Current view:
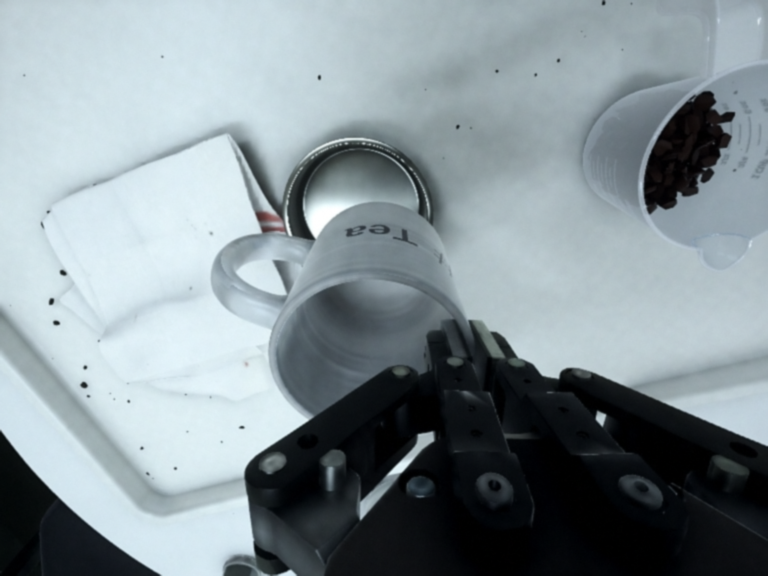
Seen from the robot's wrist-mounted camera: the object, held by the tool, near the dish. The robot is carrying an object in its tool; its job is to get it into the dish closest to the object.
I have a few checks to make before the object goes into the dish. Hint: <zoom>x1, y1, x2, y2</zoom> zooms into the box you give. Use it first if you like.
<zoom>180, 30, 580, 430</zoom>
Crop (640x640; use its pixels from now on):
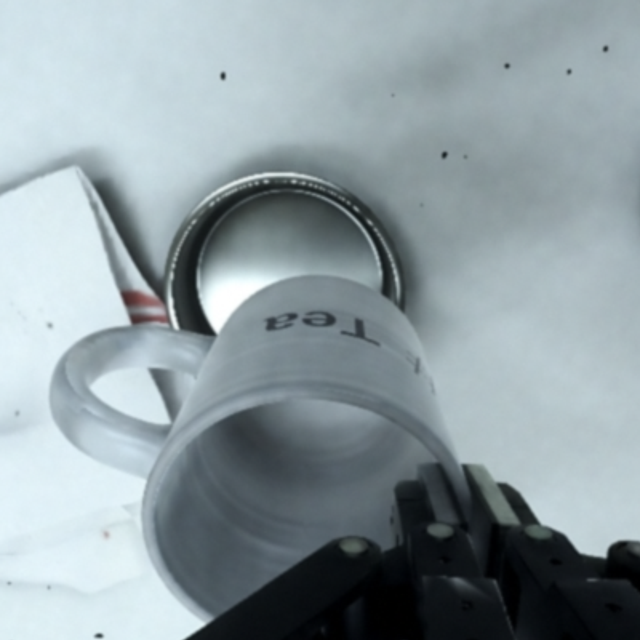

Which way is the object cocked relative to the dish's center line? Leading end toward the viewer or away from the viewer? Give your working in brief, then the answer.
If it were straight, the object would be seen about 22° from end-on
It's seen about 24° from end-on
Its rear end leans 24 - 22 = 2° away from the viewer, so its leading end points toward the viewer
Final answer: toward

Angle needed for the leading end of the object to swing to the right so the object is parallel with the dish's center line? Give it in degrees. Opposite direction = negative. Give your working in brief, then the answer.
Leading end at [317, 378]
50 mm back along its center line: [313, 445]
If it were straight, that would be at [310, 438]
The difference has a component of 4.8 px to the right
At about 3.23 px/mm, that's 4.8 / 3.23 = 1.5 mm
Its rear end leans asin(1.5 / 50) = 2° that way, so its leading end points to the left
Final answer: +2

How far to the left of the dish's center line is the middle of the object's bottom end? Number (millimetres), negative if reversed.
-20.0

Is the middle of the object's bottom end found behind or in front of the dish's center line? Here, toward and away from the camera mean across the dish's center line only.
behind

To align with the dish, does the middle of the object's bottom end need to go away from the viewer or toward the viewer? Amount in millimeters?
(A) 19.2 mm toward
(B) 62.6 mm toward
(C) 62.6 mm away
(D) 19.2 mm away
A
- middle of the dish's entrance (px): [283, 301]
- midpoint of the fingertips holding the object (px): [445, 497]
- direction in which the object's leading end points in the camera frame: [0.02, -0.46, 0.89]
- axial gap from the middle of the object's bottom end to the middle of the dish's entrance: 25.9 mm
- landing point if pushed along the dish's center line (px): [320, 356]
